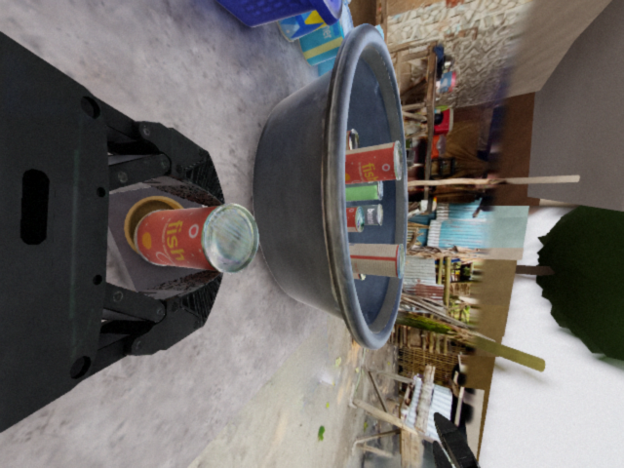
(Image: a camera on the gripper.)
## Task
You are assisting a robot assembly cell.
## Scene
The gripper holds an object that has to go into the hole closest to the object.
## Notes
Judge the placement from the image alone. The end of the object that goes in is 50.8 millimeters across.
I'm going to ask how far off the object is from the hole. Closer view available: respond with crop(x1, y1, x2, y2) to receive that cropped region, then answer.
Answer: crop(90, 170, 260, 340)
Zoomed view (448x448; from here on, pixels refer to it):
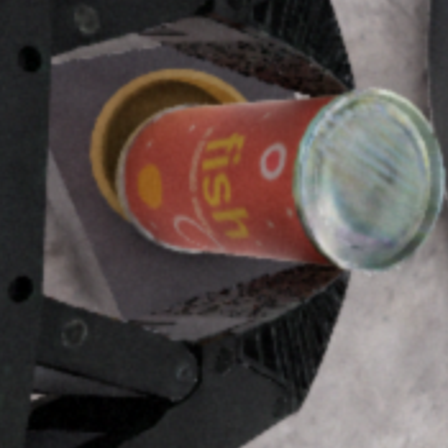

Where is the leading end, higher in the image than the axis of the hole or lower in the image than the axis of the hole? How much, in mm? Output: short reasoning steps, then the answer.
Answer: Leading end at (199, 178), hole at (188, 153)
Gap along the axis ≈ 0.3 mm
Pushed straight in, it lands at (199, 178)
Its miss has a component of 24.8 px toward the bottom of the picture
Scale that way ≈ 2.91 px/mm
Offset = 24.8 / 2.91 = 8.5 mm
So: 8.5 mm lower

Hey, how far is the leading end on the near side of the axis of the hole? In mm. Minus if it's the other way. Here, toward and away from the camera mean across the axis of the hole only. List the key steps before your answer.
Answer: Leading end at (199, 178), hole at (188, 153)
Gap along the axis ≈ 0.3 mm
Pushed straight in, it lands at (199, 178)
Its miss has a component of 10.5 px to the far side
Scale that way ≈ 3.0 px/mm
Offset = 10.5 / 3.0 = 3.5 mm
So: -3.5

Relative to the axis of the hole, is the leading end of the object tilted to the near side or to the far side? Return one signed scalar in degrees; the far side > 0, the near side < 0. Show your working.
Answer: Leading end at (199, 178)
50 mm back along its center line: (293, 179)
If it were straight, that would be at (294, 180)
The difference has a component of 0.8 px to the near side
At about 2.9 px/mm, that's 0.8 / 2.9 = 0.3 mm
Its rear end leans asin(0.3 / 50) = 0° that way
So: 0

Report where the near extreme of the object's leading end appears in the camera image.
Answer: (115, 178)

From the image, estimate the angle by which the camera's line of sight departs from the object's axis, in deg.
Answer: 29

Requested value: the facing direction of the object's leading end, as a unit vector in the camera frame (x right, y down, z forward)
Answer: [-0.87, 0.00, 0.48]
